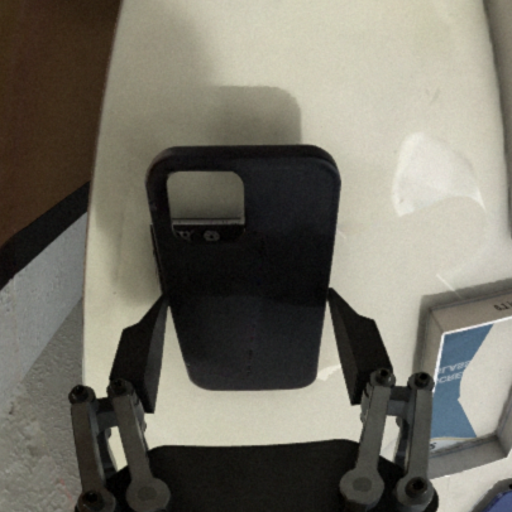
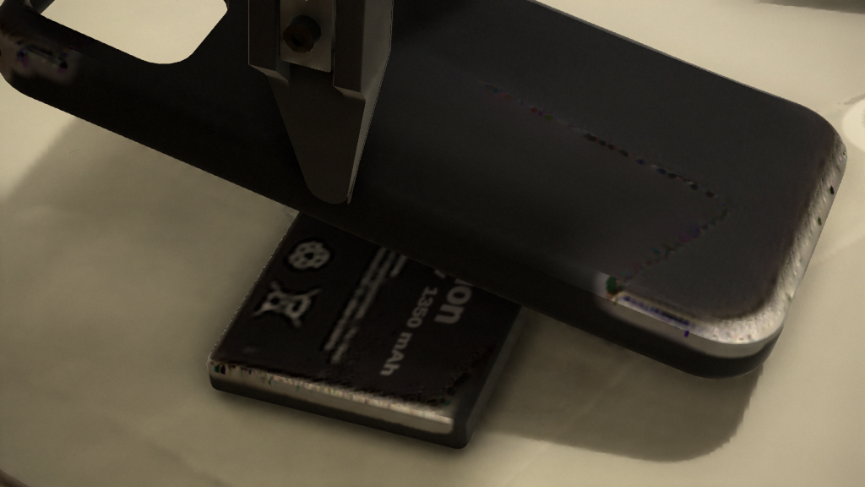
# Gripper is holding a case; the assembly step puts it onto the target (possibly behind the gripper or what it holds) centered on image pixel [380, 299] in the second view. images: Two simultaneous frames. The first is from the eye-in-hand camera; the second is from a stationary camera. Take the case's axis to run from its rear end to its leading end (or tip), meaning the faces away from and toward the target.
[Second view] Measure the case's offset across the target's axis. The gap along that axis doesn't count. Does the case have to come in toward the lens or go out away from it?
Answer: in
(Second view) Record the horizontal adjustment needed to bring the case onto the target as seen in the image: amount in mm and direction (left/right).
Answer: 11 mm left
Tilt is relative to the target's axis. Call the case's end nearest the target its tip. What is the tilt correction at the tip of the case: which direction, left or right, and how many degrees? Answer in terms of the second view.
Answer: Right, 15°
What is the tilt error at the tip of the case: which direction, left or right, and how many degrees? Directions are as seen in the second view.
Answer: Left, 15°
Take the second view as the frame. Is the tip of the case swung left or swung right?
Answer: It's swung left.
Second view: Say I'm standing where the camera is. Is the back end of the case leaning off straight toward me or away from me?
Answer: Toward
